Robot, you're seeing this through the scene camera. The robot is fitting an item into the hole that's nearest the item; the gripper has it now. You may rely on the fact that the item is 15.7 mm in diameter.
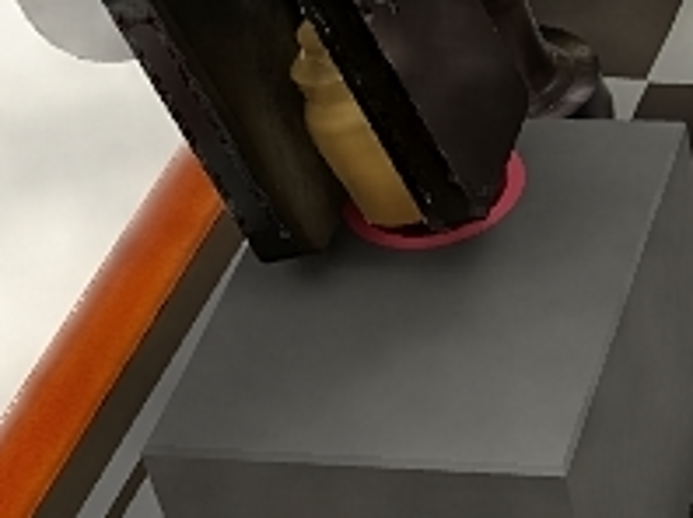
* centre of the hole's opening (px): (433, 188)
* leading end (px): (422, 186)
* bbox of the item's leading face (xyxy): [363, 144, 481, 230]
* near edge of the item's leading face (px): (429, 220)
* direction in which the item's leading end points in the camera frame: [0.37, 0.74, 0.55]
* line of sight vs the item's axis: 60.0 degrees
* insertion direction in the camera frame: [0.13, 0.77, 0.63]
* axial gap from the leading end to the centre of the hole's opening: 2.0 mm
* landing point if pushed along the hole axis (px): (425, 200)
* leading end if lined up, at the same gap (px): (429, 174)

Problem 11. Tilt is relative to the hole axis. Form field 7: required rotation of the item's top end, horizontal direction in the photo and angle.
Right, 13.3°

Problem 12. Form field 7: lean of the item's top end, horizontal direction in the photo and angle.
Left, 13.3°

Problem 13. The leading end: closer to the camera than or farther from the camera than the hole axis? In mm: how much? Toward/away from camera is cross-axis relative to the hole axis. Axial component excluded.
2.0 mm closer

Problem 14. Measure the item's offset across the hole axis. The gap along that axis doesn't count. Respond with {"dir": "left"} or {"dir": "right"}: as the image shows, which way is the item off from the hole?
{"dir": "left"}

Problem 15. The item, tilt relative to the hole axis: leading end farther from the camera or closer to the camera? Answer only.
closer

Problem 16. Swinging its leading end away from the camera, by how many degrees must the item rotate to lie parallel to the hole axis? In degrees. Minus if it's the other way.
5.6
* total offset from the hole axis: 2.3 mm
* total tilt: 14.4 degrees
